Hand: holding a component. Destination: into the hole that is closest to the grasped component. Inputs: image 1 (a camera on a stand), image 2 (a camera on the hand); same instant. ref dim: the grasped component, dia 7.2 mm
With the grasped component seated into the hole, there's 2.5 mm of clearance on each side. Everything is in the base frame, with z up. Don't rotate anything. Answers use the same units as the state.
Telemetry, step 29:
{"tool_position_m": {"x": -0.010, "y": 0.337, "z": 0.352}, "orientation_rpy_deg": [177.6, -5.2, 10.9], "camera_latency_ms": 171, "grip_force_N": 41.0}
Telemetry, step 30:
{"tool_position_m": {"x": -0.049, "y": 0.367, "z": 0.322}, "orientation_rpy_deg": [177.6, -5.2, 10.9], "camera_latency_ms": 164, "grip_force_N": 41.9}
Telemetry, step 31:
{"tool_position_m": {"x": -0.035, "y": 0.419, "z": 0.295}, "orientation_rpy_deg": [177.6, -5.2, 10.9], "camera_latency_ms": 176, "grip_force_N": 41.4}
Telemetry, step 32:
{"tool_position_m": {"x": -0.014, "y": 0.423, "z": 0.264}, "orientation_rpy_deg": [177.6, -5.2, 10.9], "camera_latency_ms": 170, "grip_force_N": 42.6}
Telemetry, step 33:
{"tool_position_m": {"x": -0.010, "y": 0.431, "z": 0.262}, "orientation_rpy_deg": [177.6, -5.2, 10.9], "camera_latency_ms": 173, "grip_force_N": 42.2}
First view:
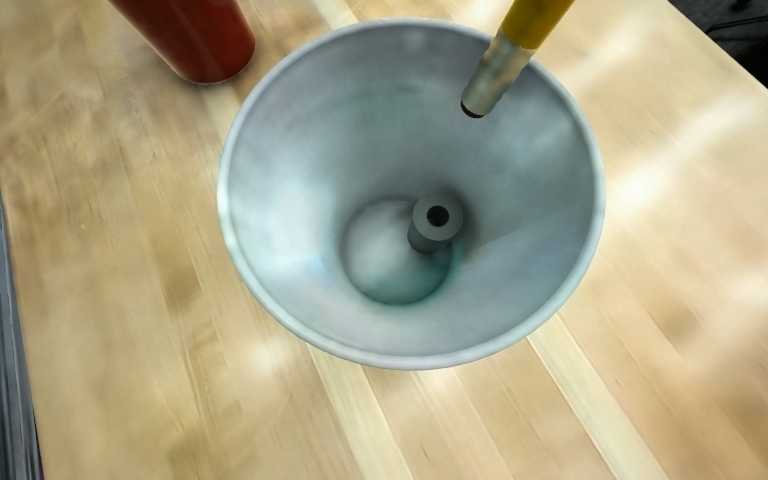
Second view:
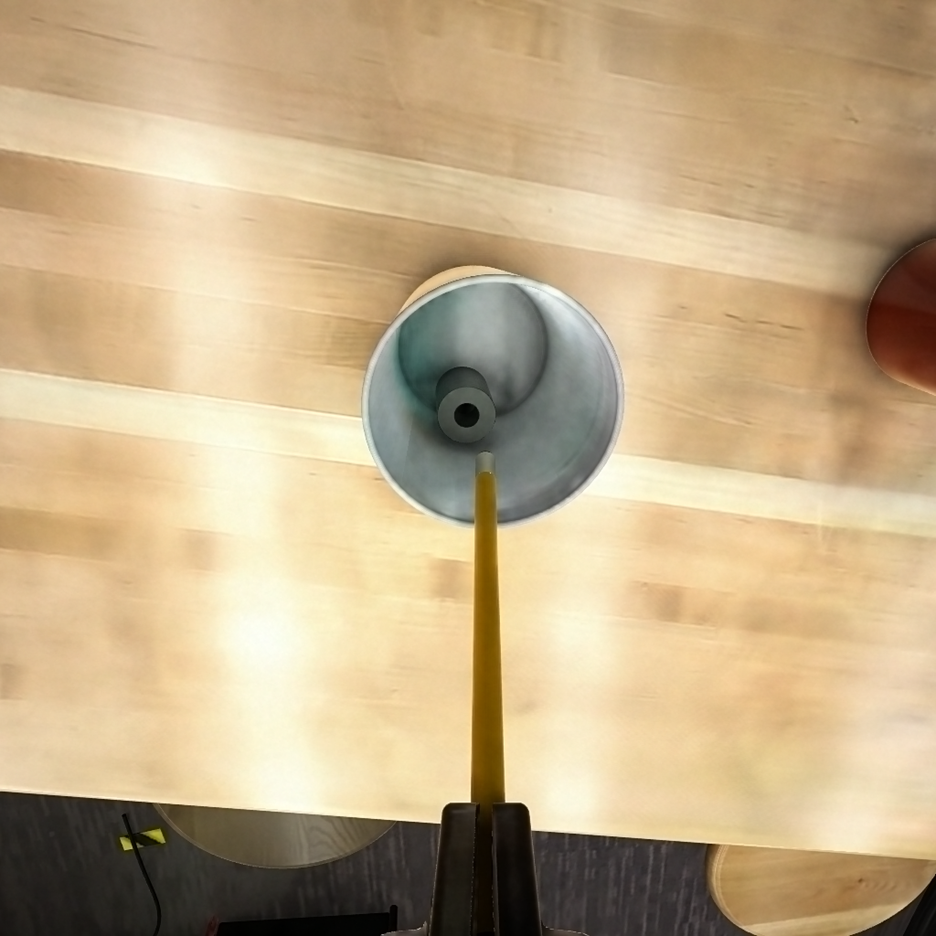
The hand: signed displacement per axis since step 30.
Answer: {"x": 0.039, "y": 0.064, "z": -0.060}
